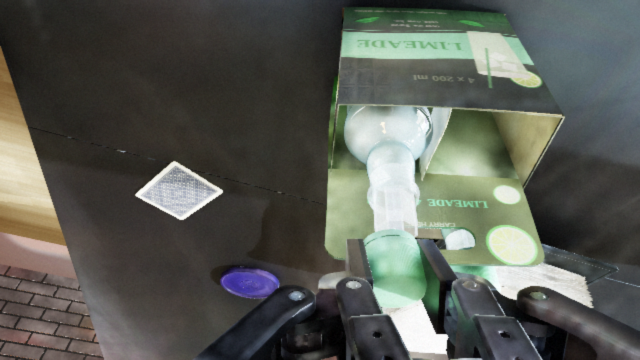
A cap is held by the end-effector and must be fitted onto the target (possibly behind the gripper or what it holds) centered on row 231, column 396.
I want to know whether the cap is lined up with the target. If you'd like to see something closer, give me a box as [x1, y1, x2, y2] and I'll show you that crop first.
[320, 200, 440, 320]
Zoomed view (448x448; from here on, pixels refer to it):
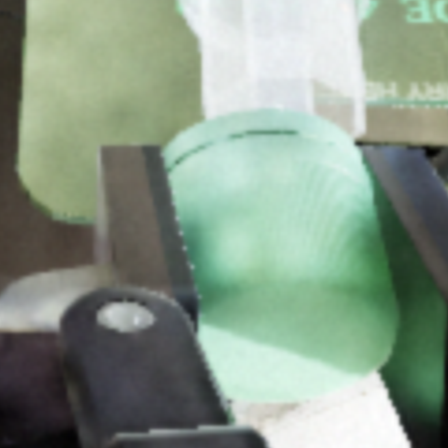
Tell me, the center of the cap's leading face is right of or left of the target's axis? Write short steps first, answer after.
Leading end at [255, 176], target at [284, 118]
Gap along the axis ≈ 8.1 mm
Pushed straight on, it lands at [251, 119]
Its miss has a component of 32.2 px left
Scale that way ≈ 8.34 px/mm
Offset = 32.2 / 8.34 = 3.9 mm
=> Left
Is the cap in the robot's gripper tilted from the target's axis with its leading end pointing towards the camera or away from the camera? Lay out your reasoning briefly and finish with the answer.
Leading end at [255, 176]
20 mm back along its center line: [280, 324]
If it were straight, that would be at [267, 335]
The difference has a component of 9.4 px towards the camera
At about 4.2 px/mm, that's 9.4 / 4.2 = 2.2 mm
Its rear end leans asin(2.2 / 20) = 6° that way, so its leading end points away from the camera
=> Away
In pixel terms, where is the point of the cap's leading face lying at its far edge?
[262, 239]
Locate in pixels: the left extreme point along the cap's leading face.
[151, 187]
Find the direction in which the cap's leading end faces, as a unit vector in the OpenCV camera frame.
[0.01, -0.66, 0.75]
